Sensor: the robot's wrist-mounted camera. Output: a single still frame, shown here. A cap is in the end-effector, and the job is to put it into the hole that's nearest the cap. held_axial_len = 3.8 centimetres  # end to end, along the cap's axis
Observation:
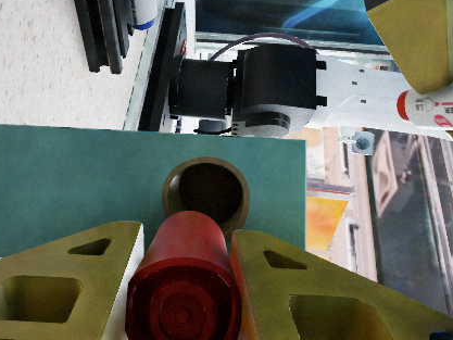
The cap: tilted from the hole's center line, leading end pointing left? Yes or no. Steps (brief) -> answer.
Leading end at (189, 247)
30 mm back along its center line: (184, 299)
If it were straight, that would be at (172, 287)
The difference has a component of 12.1 px right
At about 6.32 px/mm, that's 12.1 / 6.32 = 1.9 mm
Its back end leans asin(1.9 / 30) = 4° that way, so its leading end points left
=> yes

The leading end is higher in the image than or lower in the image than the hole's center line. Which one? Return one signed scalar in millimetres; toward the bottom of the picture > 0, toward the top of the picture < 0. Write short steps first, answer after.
Leading end at (189, 247), hole at (205, 201)
Gap along the axis ≈ 5.1 mm
Pushed straight in, it lands at (191, 242)
Its miss has a component of 42.1 px toward the bottom of the picture
Scale that way ≈ 4.7 px/mm
Offset = 42.1 / 4.7 = 9.0 mm
=> 9.0

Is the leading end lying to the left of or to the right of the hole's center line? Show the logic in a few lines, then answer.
Leading end at (189, 247), hole at (205, 201)
Gap along the axis ≈ 5.1 mm
Pushed straight in, it lands at (191, 242)
Its miss has a component of 14.2 px left
Scale that way ≈ 4.44 px/mm
Offset = 14.2 / 4.44 = 3.2 mm
=> left

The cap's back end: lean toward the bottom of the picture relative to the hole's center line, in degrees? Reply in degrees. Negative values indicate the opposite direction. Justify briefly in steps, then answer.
Leading end at (189, 247)
30 mm back along its center line: (184, 299)
If it were straight, that would be at (172, 287)
The difference has a component of 12.1 px toward the bottom of the picture
At about 6.89 px/mm, that's 12.1 / 6.89 = 1.8 mm
Its back end leans asin(1.8 / 30) = 3° that way, so its leading end points toward the top of the picture
=> 3

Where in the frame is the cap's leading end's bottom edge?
(189, 285)
